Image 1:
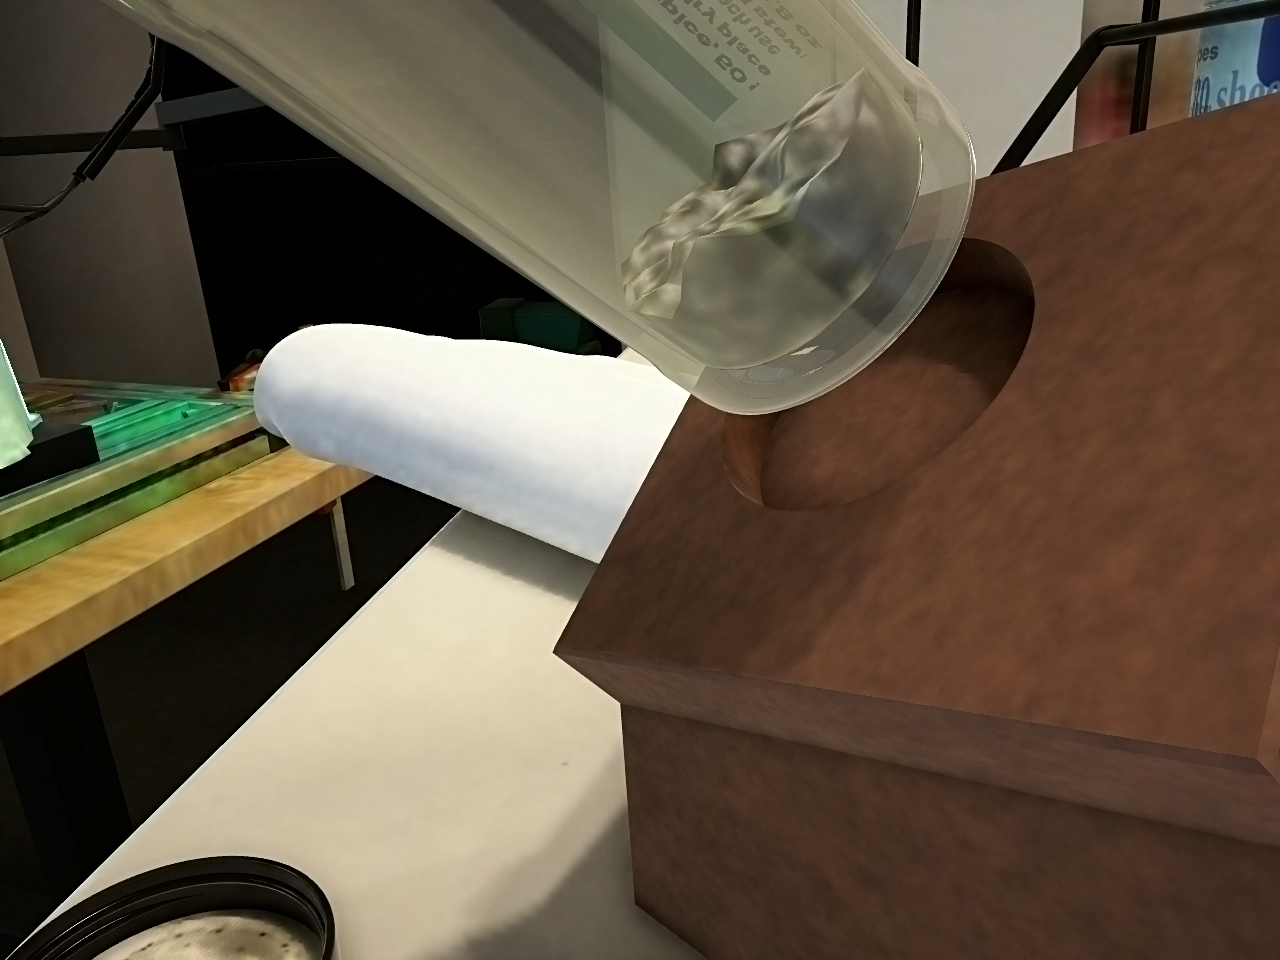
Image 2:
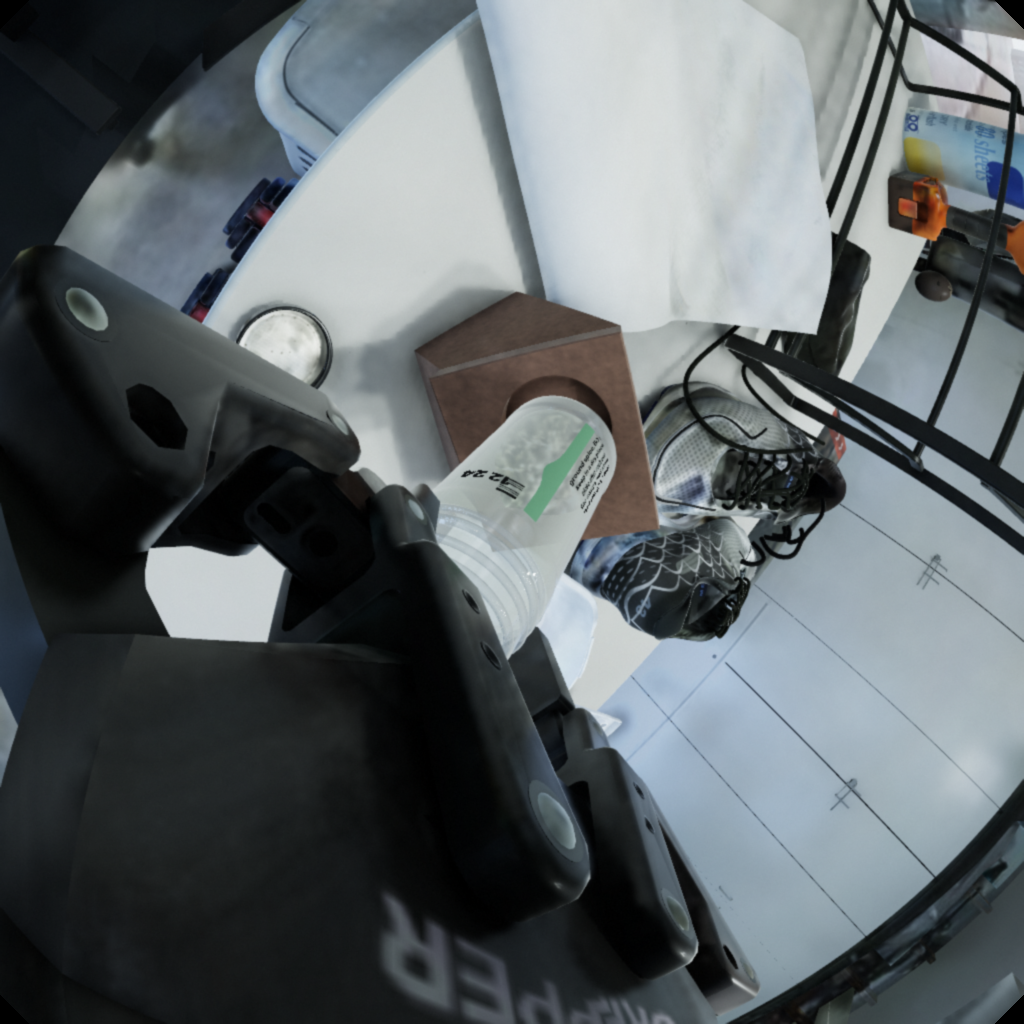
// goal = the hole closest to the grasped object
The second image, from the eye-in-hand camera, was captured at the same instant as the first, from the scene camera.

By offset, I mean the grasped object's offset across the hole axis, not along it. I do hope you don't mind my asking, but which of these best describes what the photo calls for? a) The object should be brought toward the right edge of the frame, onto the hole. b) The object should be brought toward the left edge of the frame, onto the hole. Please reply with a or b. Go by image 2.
b

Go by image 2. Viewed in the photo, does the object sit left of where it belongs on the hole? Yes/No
No

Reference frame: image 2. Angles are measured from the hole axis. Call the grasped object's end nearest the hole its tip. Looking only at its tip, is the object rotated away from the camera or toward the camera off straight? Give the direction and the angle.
Toward the camera, 5°

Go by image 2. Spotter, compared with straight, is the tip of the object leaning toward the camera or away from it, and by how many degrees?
Toward the camera, 5°

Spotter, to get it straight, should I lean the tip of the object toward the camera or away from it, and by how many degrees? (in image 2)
Away from the camera, 5°

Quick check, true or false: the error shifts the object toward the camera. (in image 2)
False

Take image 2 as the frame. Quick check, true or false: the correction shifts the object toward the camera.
True

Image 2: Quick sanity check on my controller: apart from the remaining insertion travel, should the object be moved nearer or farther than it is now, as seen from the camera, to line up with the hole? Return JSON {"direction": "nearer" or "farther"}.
{"direction": "nearer"}

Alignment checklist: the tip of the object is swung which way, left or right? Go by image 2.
right

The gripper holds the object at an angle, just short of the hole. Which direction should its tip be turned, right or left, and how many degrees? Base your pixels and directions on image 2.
Left, 11 degrees
